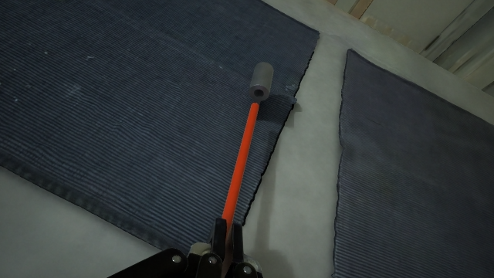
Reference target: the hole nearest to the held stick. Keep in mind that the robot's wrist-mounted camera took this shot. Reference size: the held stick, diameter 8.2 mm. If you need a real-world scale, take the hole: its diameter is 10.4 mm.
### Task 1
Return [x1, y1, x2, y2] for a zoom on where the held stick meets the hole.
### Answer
[210, 60, 310, 160]
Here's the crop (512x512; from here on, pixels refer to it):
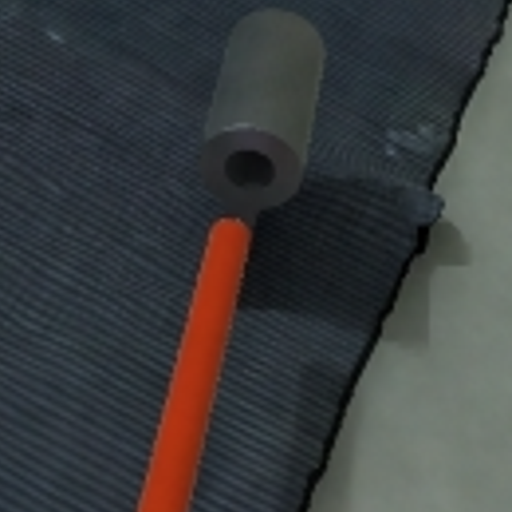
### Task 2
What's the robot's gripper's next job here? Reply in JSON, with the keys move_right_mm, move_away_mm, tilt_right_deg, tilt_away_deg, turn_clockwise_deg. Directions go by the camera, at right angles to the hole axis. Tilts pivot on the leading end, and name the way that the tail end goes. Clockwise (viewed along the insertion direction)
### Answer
{"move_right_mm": 0.8, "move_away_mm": -5.0, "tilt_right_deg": 1, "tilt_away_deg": 1, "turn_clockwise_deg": 0}
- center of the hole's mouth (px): (249, 169)
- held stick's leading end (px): (231, 233)
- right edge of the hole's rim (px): (274, 175)
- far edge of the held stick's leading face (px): (227, 248)
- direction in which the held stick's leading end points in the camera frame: [0.18, -0.74, 0.65]
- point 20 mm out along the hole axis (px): (234, 238)
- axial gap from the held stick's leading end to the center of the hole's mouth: 13.8 mm
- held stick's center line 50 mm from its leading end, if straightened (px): (187, 428)
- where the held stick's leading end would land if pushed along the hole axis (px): (241, 187)
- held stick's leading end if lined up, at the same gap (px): (239, 216)
